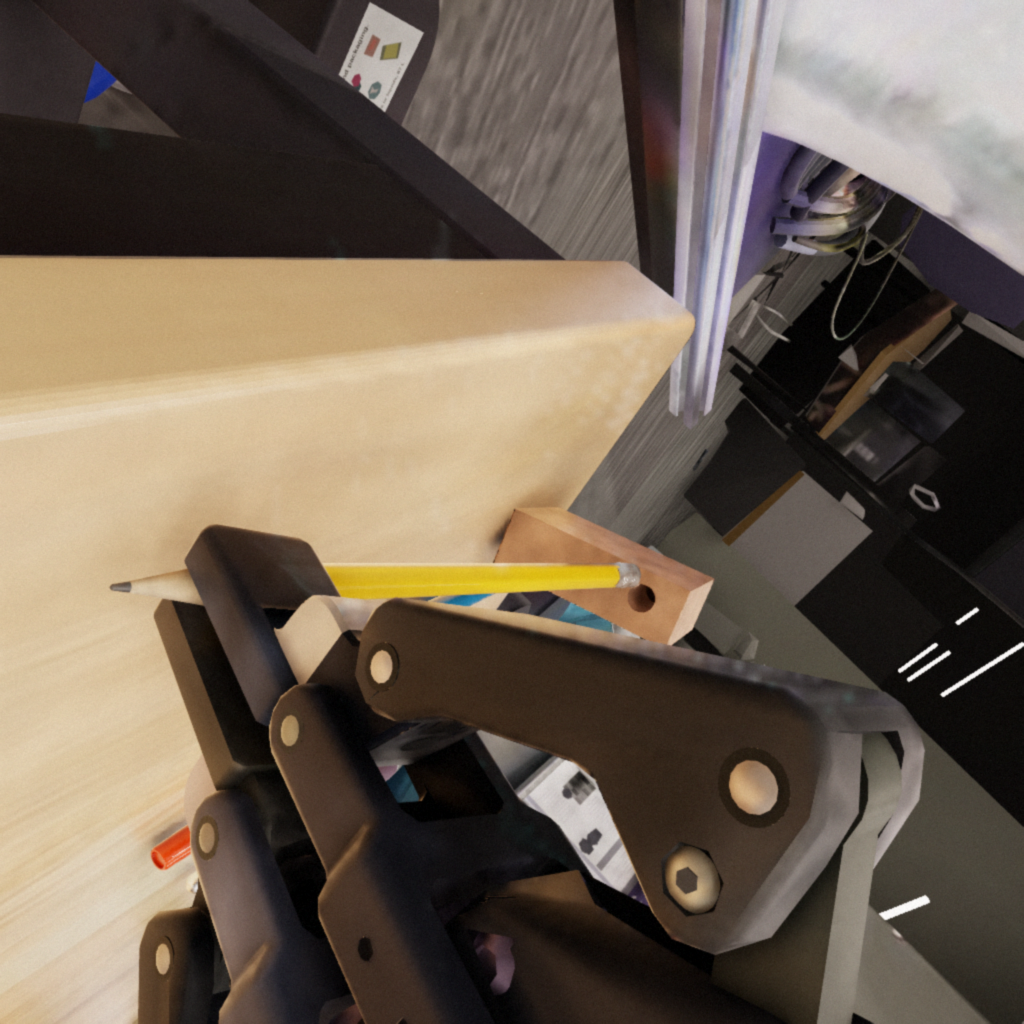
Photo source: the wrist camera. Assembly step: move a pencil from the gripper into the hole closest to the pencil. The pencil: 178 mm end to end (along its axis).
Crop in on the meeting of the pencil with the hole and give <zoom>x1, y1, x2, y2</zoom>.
<zoom>560, 510, 700, 650</zoom>
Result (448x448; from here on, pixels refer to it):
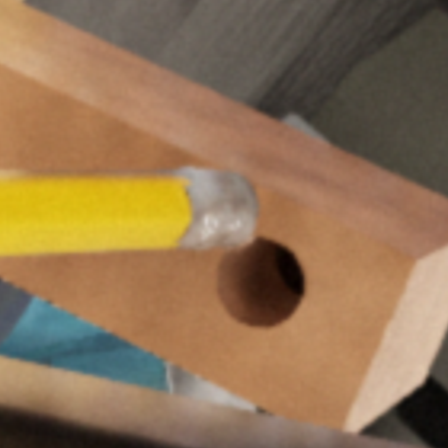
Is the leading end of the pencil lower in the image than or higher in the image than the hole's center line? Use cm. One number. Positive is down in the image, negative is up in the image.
-0.85
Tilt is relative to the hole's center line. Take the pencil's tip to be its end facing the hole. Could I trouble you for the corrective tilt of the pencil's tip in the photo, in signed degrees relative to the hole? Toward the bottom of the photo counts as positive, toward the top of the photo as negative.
-3.5°
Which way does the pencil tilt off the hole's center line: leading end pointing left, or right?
right
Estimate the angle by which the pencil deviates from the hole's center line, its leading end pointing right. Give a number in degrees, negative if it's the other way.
11.4
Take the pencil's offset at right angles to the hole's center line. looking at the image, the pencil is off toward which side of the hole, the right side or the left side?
the left side
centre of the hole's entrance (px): [260, 282]
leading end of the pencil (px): [223, 208]
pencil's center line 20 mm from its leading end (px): [130, 211]
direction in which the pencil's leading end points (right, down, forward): [0.55, 0.05, 0.83]
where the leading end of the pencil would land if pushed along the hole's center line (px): [252, 199]
